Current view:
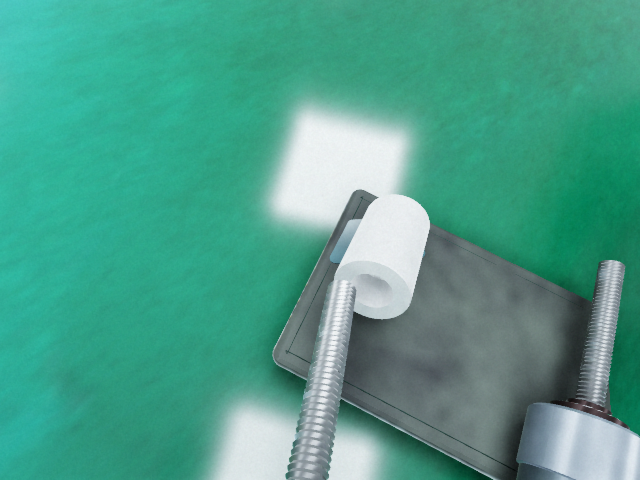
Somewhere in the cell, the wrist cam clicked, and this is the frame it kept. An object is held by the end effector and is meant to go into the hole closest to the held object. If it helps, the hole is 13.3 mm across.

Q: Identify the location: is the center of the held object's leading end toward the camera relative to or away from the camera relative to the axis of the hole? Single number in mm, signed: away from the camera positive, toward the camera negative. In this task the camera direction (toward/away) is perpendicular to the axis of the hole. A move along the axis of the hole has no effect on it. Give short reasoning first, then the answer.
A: Leading end at [341, 290], hole at [370, 291]
Gap along the axis ≈ 8.7 mm
Pushed straight in, it lands at [351, 270]
Its miss has a component of 11.7 px toward the camera
Scale that way ≈ 2.4 px/mm
Offset = 11.7 / 2.4 = 4.9 mm
Final answer: -4.9
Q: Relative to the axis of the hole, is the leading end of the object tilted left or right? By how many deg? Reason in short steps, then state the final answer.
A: Leading end at [341, 290]
30 mm back along its center line: [323, 391]
If it were straight, that would be at [299, 383]
The difference has a component of 24.8 px right
At about 4.64 px/mm, that's 24.8 / 4.64 = 5.3 mm
Its tail end leans asin(5.3 / 30) = 10° that way, so its leading end points left
Final answer: 10° left
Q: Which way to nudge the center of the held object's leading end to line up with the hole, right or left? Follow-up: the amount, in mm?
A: 7.7 mm right
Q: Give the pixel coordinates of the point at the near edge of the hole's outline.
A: [377, 276]
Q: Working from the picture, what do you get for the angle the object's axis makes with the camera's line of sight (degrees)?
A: 47
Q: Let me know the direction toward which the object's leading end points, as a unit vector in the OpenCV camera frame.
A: [0.18, -0.63, 0.75]
